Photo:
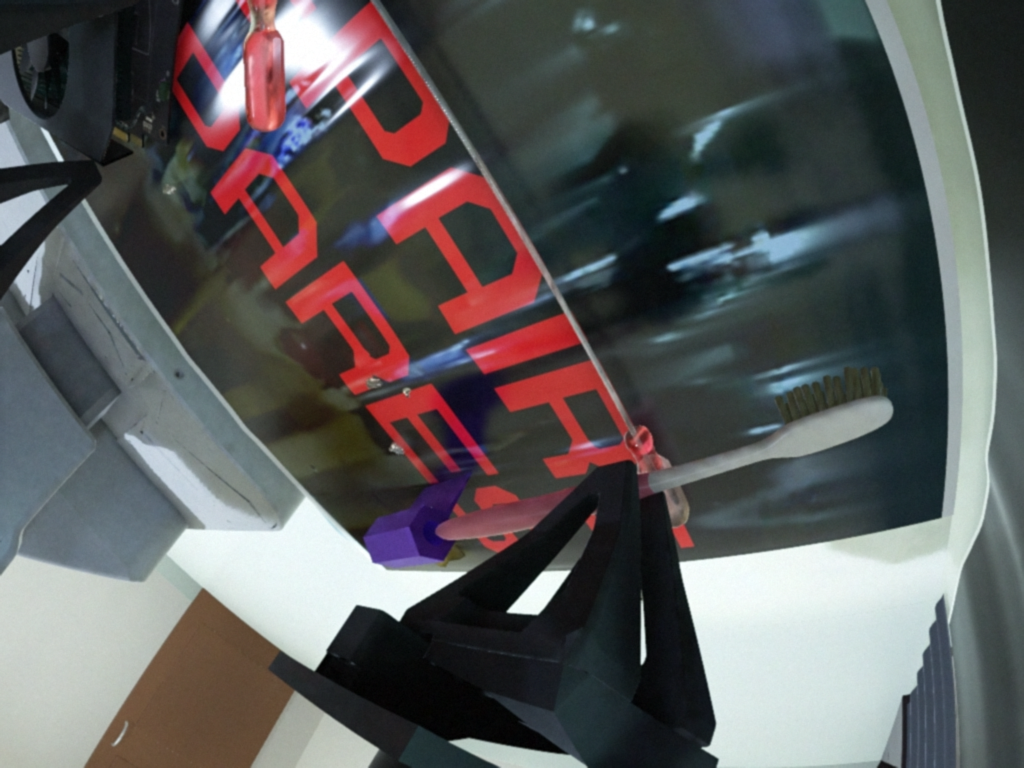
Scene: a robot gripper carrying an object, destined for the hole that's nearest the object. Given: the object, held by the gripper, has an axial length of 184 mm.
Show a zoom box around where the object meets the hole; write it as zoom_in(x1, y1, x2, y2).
zoom_in(380, 470, 500, 590)
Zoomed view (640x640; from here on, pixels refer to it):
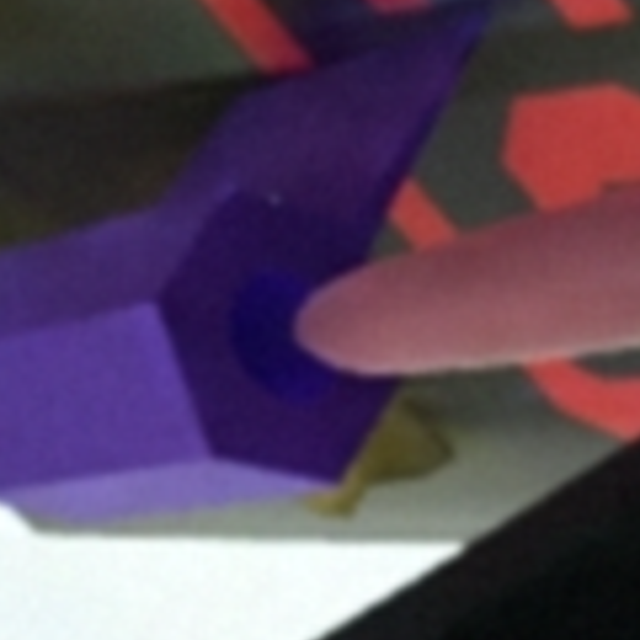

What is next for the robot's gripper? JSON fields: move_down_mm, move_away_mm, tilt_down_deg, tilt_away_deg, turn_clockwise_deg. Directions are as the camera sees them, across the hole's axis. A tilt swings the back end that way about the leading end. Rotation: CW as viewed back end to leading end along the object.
{"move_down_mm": -0.2, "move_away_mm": 4.4, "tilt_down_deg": -1, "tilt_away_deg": 2, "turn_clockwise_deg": 0}

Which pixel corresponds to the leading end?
[307, 334]

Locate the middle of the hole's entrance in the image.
[286, 337]

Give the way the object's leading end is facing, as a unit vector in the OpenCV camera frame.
[-0.69, 0.34, 0.65]

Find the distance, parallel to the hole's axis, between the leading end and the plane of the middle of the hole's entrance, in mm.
8.5 mm

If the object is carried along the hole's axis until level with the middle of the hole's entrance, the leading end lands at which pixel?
[248, 347]

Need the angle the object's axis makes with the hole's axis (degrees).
2

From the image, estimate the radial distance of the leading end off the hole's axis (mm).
4.4
